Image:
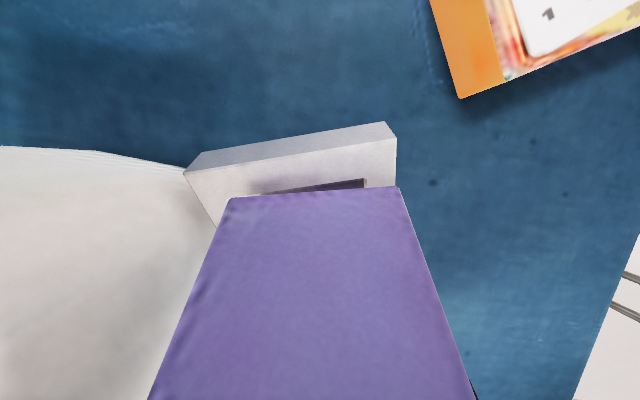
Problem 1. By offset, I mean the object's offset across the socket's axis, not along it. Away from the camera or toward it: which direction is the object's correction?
Away from the camera.
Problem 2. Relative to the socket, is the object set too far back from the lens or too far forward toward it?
Too far forward toward the lens, 10 mm.
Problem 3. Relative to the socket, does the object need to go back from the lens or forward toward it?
Back from the lens, 10 mm.
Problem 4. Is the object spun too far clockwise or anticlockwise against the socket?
clockwise
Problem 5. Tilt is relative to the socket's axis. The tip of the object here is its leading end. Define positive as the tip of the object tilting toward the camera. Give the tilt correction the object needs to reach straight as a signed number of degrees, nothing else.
-7
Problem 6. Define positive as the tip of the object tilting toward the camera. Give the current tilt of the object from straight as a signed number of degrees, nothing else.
7
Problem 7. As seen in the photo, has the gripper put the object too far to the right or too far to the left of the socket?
It has put it too far to the right.
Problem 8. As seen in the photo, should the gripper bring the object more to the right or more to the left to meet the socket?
It should bring it more to the left.
